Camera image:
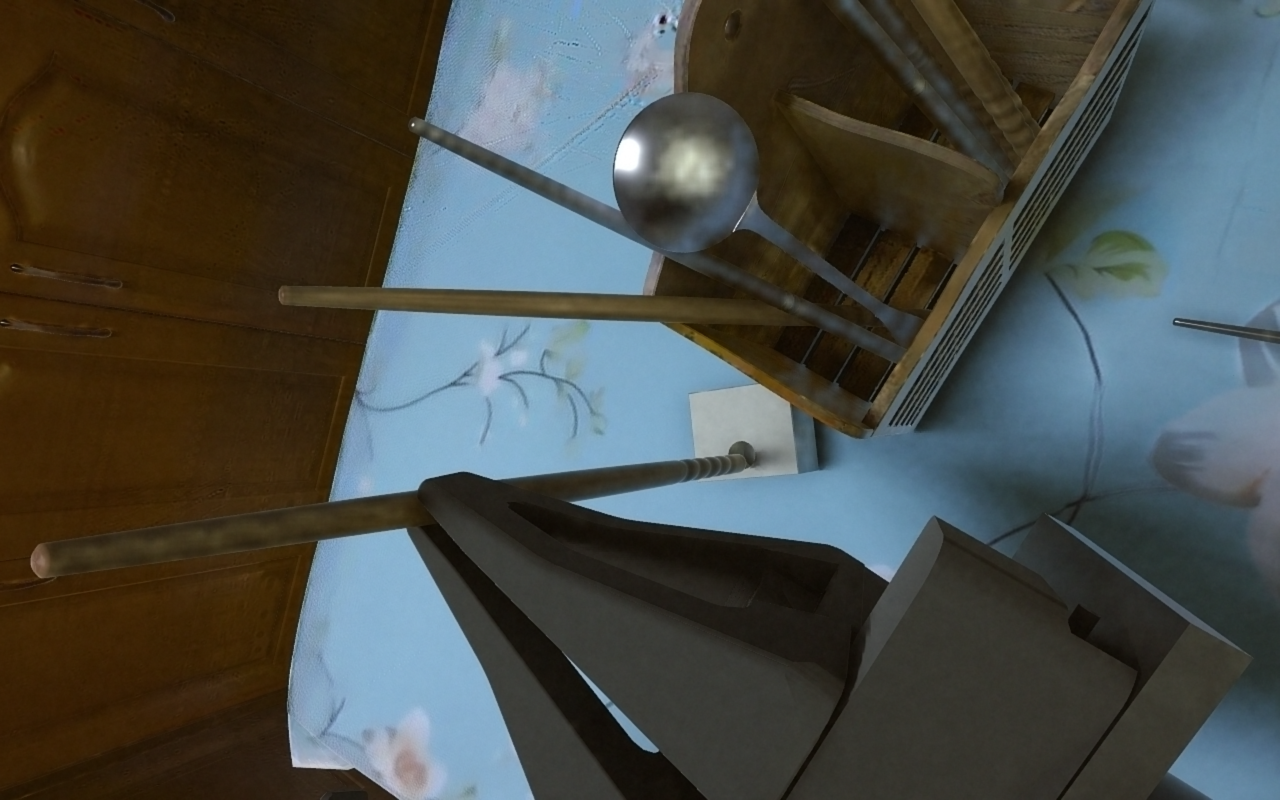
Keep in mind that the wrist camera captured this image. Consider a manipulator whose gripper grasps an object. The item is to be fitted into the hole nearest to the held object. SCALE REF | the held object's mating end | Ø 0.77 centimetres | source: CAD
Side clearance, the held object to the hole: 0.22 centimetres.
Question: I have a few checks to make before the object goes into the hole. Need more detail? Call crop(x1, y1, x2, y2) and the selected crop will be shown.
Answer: crop(710, 420, 810, 520)
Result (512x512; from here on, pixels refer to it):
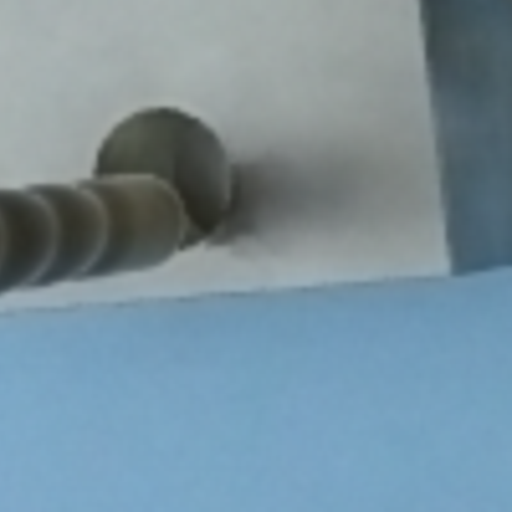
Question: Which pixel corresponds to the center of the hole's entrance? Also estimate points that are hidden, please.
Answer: (162, 180)
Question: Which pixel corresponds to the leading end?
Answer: (142, 221)
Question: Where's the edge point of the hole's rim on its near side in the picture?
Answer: (232, 174)
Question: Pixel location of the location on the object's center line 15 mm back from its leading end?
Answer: (80, 229)
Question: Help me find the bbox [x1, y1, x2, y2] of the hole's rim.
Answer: [93, 107, 232, 253]
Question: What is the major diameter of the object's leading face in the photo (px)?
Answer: 97
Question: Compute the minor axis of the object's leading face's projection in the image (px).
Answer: 91
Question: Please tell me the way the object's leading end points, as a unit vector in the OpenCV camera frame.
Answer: [0.44, 0.04, 0.90]
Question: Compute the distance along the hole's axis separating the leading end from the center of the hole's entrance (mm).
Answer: 12.2
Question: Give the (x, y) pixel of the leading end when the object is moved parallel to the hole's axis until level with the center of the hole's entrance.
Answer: (191, 216)
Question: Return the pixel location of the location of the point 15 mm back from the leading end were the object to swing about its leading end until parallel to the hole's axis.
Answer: (77, 228)
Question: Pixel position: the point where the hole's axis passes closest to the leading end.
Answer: (112, 184)
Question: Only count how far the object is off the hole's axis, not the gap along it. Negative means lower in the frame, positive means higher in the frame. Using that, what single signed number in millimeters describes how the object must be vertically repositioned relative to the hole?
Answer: +3.2 mm
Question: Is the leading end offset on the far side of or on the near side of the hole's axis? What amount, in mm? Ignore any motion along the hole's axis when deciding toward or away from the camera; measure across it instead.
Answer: 2.3 mm to the near side
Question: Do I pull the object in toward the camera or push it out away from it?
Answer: Push it out away from the camera, 2.3 mm.
